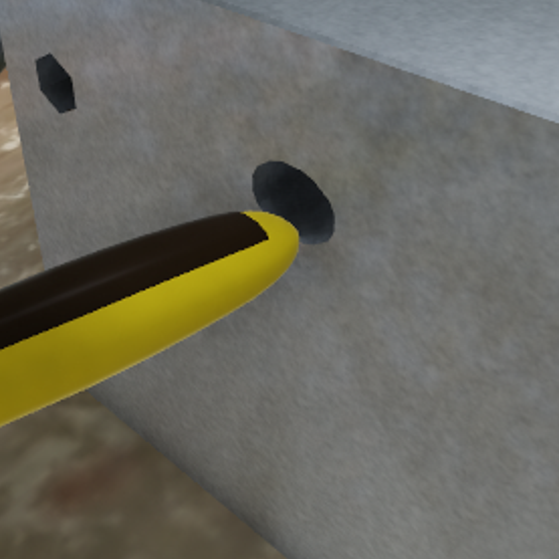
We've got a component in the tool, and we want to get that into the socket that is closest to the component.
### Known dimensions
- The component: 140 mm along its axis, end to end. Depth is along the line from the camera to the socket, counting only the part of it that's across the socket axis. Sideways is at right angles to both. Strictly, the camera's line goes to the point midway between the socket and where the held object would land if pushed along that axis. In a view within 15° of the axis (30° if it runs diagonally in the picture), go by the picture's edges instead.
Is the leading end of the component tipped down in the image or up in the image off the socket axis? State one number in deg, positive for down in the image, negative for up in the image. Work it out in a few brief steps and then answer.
Leading end at (286, 231)
20 mm back along its center line: (134, 297)
If it were straight, that would be at (149, 337)
The difference has a component of 40.9 px up in the image
At about 10.88 px/mm, that's 40.9 / 10.88 = 3.8 mm
Its rear end leans asin(3.8 / 20) = 11° that way, so its leading end points down in the image
Final answer: 11

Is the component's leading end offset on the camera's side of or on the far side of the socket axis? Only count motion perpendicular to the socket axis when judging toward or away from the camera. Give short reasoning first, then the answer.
Leading end at (286, 231), socket at (291, 202)
Gap along the axis ≈ 4.5 mm
Pushed straight in, it lands at (312, 212)
Its miss has a component of 10.7 px towards the camera
Scale that way ≈ 5.48 px/mm
Offset = 10.7 / 5.48 = 2.0 mm
Final answer: Camera's side
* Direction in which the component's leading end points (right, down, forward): [0.73, -0.18, 0.66]
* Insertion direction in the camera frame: [0.66, -0.37, 0.66]
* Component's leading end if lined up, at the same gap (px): (266, 221)
